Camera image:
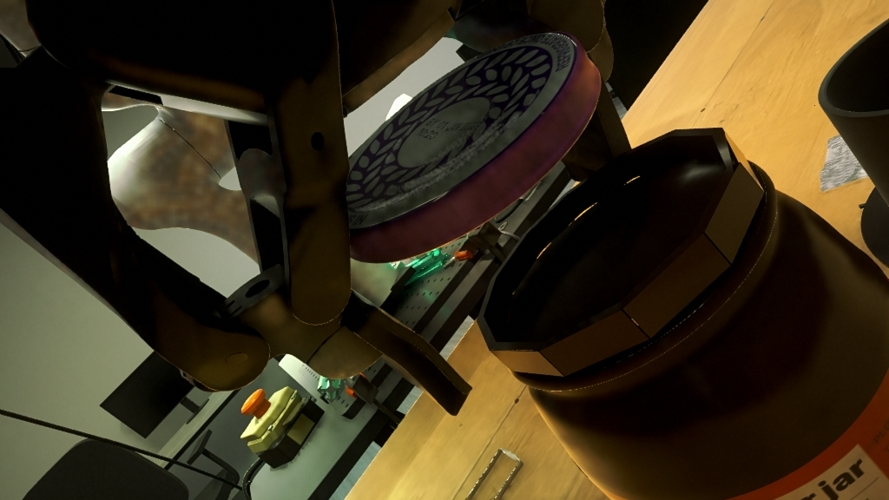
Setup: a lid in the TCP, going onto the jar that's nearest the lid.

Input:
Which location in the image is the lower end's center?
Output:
(457, 152)
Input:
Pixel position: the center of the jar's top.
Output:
(587, 233)
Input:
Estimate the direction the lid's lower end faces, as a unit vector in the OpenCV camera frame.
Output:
[0.55, 0.67, 0.49]
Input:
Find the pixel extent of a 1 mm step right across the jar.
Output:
5.1
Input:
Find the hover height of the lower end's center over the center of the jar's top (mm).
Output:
28.0
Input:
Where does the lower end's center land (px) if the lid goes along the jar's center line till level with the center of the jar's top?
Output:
(539, 238)
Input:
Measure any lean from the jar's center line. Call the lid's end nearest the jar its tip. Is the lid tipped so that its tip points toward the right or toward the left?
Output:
Its tip points toward the left.
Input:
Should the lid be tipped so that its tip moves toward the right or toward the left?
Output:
Its tip should move toward the right.
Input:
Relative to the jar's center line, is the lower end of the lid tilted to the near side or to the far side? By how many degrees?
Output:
16 deg to the far side
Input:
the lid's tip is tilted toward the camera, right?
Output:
no
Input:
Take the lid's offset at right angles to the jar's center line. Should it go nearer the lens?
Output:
Yes
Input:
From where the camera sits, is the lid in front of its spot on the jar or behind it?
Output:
behind
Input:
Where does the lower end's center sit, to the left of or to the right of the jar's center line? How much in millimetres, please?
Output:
8.1 mm left
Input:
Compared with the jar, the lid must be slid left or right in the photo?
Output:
Right
